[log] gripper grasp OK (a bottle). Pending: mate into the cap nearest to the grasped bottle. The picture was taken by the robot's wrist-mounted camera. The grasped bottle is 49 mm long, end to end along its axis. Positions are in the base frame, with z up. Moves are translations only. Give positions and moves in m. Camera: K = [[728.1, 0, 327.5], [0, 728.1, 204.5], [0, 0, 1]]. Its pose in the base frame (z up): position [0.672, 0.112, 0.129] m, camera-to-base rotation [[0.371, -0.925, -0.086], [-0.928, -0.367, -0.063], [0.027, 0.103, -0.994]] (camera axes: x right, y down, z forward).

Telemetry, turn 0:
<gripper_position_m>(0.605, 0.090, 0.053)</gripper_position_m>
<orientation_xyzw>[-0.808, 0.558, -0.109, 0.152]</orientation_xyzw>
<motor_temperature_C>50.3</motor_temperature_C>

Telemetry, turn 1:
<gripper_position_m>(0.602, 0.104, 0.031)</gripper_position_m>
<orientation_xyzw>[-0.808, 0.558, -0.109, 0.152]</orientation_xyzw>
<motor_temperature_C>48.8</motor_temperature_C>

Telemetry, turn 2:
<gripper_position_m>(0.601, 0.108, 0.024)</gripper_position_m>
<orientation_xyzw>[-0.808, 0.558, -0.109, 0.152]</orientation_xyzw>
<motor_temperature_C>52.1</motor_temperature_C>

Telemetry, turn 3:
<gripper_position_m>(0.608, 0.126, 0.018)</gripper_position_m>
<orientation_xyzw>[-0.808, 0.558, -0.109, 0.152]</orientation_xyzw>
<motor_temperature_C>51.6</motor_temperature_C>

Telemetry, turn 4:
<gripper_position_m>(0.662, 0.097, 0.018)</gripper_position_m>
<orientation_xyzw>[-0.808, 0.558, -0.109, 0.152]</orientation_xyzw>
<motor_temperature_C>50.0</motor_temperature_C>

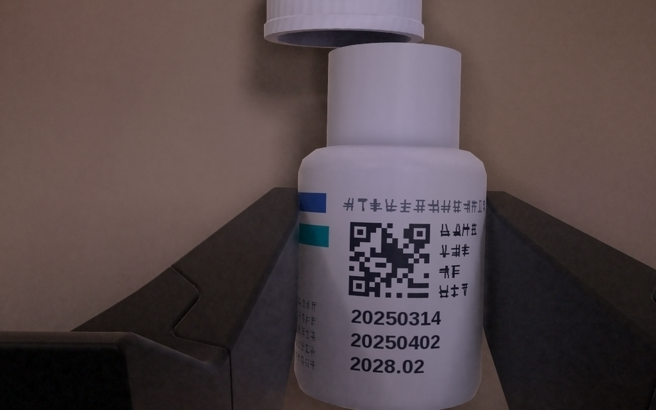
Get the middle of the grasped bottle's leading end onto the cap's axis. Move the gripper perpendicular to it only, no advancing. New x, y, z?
(0.659, 0.103, 0.009)
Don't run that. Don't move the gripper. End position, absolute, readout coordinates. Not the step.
(0.662, 0.097, 0.018)
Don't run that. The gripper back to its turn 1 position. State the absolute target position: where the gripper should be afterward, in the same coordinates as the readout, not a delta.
(0.602, 0.104, 0.031)
